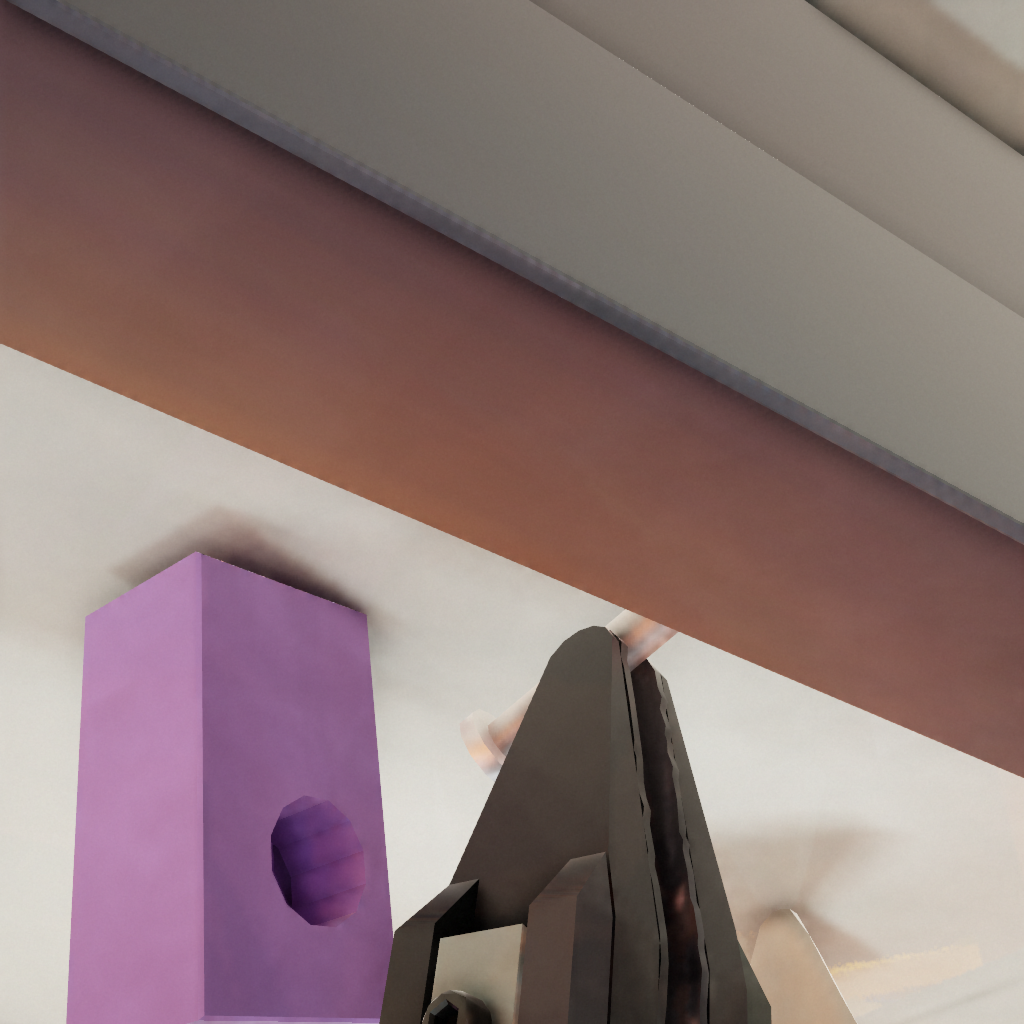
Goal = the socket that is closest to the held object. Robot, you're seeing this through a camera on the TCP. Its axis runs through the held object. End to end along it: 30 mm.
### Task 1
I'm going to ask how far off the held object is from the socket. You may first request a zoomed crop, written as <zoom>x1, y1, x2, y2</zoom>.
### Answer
<zoom>110, 414, 720, 1024</zoom>
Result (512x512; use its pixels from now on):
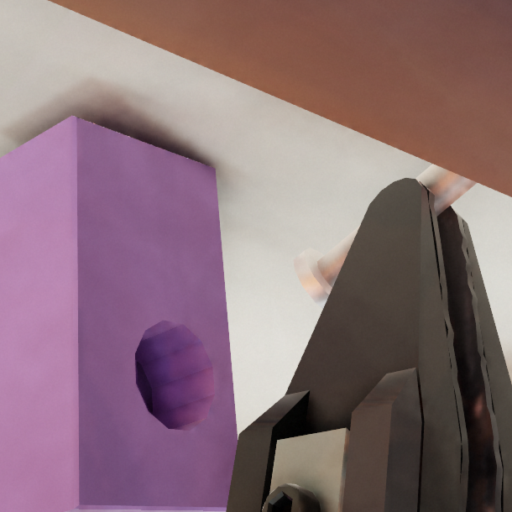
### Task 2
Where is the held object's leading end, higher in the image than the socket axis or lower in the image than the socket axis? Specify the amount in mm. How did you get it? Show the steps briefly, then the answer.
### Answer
Leading end at (319, 287), socket at (176, 374)
Gap along the axis ≈ 28.4 mm
Pushed straight in, it lands at (168, 346)
Its miss has a component of 29.3 px up in the image
Scale that way ≈ 7.06 px/mm
Offset = 29.3 / 7.06 = 4.2 mm
=> Higher, 4.2 mm
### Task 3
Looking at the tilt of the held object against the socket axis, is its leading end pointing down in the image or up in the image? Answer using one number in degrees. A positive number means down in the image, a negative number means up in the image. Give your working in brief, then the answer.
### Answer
Leading end at (319, 287)
20 mm back along its center line: (433, 191)
If it were straight, that would be at (445, 237)
The difference has a component of 49.3 px up in the image
At about 8.11 px/mm, that's 49.3 / 8.11 = 6.1 mm
Its back end leans asin(6.1 / 20) = 18° that way, so its leading end points down in the image
=> +18
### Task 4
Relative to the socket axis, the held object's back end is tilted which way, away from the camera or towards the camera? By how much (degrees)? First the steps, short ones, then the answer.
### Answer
If it were straight, the held object would be seen about 56° from end-on
It's seen about 71° from end-on
Its back end leans 71 - 56 = 15° away from the camera, so its leading end points towards the camera
=> Away, 15 deg
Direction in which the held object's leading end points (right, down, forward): [-0.74, 0.65, 0.19]
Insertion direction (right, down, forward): [-0.78, 0.40, 0.48]
